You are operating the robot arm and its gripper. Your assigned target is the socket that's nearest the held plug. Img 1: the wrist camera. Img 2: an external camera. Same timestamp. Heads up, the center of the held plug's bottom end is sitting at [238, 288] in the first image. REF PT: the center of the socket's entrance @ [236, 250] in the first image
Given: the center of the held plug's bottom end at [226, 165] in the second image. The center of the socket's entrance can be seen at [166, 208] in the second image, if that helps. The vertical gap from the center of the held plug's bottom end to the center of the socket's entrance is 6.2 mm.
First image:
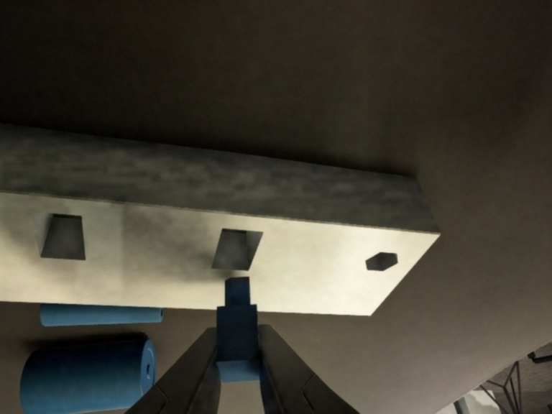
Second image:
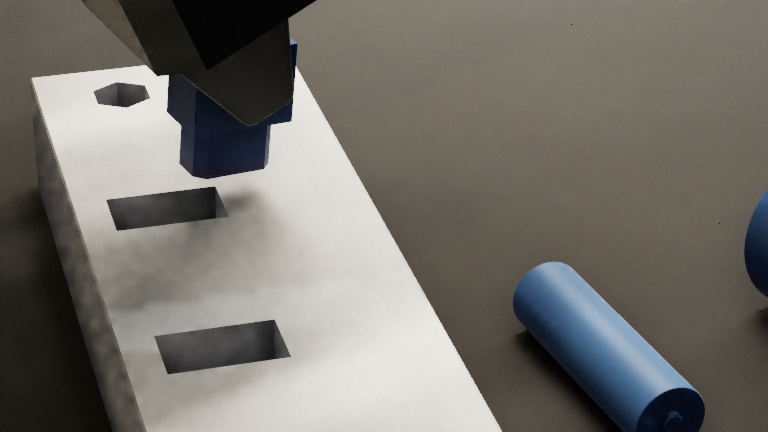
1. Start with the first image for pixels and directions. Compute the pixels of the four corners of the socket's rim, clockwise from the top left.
[222, 228], [263, 231], [248, 270], [211, 268]

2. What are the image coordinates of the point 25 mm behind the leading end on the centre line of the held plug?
[239, 365]

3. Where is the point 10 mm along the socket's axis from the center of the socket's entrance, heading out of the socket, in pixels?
[237, 277]

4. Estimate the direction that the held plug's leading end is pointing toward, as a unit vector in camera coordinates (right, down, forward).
[-0.07, -0.80, 0.59]

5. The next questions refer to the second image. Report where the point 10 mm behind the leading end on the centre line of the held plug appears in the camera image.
[229, 118]

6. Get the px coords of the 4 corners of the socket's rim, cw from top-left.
[105, 199], [215, 186], [228, 216], [116, 230]

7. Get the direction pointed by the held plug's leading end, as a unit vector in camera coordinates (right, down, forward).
[-0.09, 0.88, 0.47]

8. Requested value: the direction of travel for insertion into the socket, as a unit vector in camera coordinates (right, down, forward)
[0.00, 0.88, 0.48]

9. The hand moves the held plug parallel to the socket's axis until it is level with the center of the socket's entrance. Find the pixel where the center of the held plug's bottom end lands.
[227, 193]

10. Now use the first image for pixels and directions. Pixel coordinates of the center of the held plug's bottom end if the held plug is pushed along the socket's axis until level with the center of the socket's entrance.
[237, 272]

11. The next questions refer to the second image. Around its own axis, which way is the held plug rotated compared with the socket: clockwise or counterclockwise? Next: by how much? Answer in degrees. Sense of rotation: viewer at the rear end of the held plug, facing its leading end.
Counterclockwise, 15°

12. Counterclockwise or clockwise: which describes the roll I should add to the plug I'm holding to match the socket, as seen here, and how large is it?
Clockwise, 15°.

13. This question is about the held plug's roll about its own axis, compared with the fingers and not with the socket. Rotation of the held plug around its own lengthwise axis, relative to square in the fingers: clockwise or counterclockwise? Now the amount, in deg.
Counterclockwise, 1°

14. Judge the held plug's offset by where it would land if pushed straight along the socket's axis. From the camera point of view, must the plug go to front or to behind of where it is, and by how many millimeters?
To front, 5.0 mm

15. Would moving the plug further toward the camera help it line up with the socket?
Yes

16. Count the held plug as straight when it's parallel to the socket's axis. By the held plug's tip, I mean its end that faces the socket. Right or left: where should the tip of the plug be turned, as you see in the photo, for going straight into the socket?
right

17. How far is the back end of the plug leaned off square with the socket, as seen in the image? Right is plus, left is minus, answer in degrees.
5°

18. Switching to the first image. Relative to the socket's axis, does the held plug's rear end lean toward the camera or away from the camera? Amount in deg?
Away, 5°
